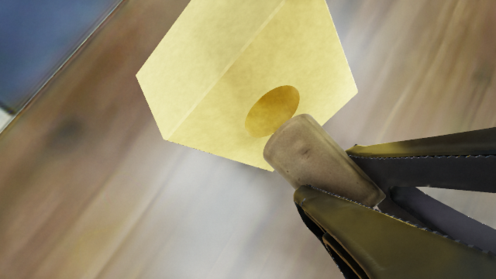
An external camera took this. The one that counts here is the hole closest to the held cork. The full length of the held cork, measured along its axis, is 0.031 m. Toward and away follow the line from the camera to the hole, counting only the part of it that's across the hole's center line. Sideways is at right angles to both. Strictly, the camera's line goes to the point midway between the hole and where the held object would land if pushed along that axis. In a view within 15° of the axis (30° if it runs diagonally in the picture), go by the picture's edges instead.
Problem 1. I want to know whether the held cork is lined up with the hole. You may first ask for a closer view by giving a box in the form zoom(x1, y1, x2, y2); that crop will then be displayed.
zoom(200, 60, 370, 230)
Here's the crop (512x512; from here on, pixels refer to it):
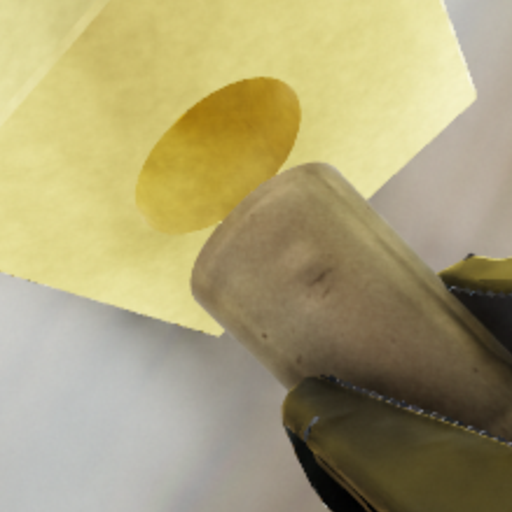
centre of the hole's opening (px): (221, 162)
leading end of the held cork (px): (265, 237)
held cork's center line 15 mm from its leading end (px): (364, 335)
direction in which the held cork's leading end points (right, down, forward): [-0.55, -0.65, 0.52]
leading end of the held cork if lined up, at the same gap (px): (283, 230)
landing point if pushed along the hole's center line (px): (204, 167)
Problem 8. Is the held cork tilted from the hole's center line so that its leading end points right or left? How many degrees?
3° left
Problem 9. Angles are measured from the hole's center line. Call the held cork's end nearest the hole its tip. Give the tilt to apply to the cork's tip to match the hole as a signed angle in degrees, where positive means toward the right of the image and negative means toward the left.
+3°
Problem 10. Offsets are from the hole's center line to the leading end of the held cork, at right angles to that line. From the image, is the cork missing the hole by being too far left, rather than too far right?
Yes
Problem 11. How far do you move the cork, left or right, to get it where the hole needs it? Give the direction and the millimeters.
1.9 mm right
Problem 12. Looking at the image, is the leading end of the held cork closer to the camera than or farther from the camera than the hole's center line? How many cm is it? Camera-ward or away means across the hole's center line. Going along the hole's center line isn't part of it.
0.16 cm closer
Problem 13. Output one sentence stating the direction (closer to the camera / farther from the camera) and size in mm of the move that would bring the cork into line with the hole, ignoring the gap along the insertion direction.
Move it 1.6 mm farther from the camera.
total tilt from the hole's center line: 4°
